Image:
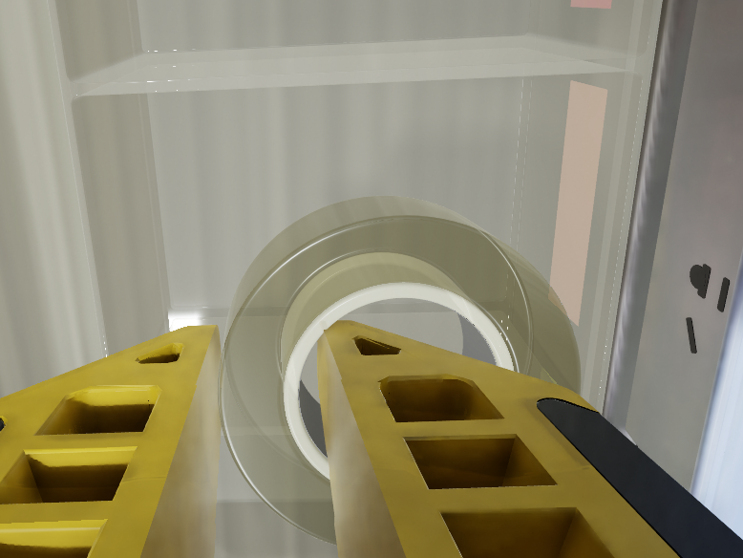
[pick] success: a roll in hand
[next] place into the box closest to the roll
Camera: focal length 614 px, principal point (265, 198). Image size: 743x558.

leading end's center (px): (378, 345)
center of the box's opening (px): (350, 271)
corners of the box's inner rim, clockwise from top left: (68, 95), (645, 69), (594, 423), (119, 430)
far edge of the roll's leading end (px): (409, 480)
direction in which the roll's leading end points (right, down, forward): [0.00, -0.18, 0.98]
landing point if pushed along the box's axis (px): (372, 324)

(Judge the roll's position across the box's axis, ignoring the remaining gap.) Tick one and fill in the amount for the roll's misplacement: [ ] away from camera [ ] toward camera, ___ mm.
Away from camera, 11.4 mm

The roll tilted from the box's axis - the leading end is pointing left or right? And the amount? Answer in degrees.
left, 5°

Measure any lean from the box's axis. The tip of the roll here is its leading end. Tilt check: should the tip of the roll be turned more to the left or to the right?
right

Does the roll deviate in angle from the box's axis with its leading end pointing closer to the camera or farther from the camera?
farther

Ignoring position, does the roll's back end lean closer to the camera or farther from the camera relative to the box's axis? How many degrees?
closer, 7°
